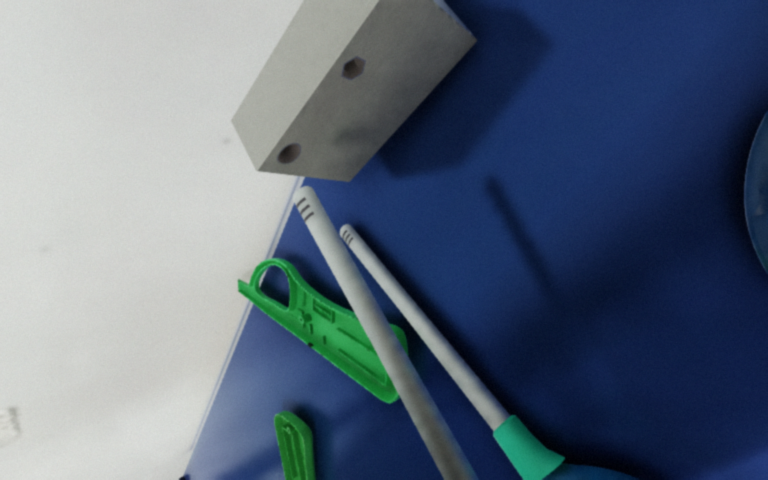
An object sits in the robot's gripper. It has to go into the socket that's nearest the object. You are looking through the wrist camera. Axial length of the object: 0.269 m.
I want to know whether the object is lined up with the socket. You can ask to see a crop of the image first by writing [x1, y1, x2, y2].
[220, 110, 380, 270]
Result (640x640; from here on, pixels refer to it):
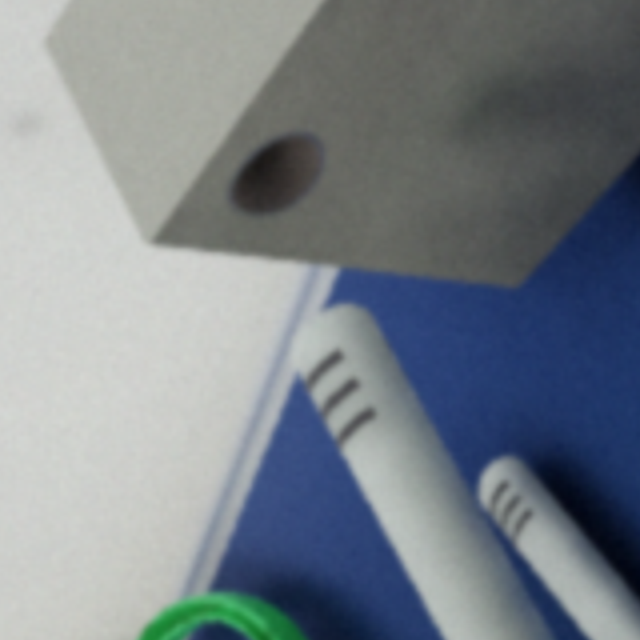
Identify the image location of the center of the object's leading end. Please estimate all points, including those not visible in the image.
(325, 324)
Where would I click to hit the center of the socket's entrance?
(278, 176)
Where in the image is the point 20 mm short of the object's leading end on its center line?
(449, 534)
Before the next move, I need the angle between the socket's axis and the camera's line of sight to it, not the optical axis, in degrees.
54 degrees
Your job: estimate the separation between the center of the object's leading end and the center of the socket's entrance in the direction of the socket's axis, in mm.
17.9 mm
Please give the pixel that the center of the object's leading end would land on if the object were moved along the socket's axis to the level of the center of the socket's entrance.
(234, 157)
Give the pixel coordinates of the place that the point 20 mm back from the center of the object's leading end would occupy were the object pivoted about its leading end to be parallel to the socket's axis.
(436, 530)
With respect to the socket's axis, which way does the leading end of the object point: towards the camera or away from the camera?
Towards
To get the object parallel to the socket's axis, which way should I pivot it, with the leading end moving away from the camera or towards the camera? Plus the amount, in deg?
Away, 7 degrees
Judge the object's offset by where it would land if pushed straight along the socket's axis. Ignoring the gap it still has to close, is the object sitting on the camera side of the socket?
Yes
